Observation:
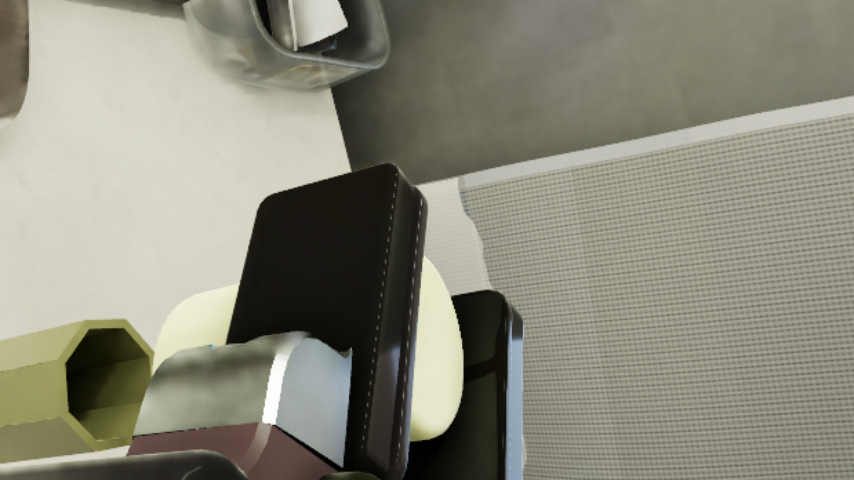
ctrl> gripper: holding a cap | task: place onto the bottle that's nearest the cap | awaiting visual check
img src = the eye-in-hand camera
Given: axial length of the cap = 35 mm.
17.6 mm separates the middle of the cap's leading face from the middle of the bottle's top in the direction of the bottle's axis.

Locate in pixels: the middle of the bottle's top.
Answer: (111, 383)

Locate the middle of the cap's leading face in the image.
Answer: (209, 378)

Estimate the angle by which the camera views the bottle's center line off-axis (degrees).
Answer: 42°

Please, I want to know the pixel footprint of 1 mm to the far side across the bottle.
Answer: 5.1

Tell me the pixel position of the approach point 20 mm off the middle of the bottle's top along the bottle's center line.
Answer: (209, 365)

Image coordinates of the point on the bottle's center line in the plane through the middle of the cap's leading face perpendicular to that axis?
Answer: (196, 367)

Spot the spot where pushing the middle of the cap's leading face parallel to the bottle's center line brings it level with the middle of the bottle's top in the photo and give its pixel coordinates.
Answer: (124, 392)

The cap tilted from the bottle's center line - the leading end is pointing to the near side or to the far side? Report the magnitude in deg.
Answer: near side, 3°

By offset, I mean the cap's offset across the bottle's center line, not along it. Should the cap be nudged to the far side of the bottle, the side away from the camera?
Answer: No

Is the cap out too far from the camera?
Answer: Yes

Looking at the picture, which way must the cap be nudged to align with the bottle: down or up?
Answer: Up

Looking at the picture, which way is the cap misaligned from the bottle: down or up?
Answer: Down

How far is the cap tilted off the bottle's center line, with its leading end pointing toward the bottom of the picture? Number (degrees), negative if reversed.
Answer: 1

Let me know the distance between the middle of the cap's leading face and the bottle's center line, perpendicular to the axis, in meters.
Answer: 0.0029 m
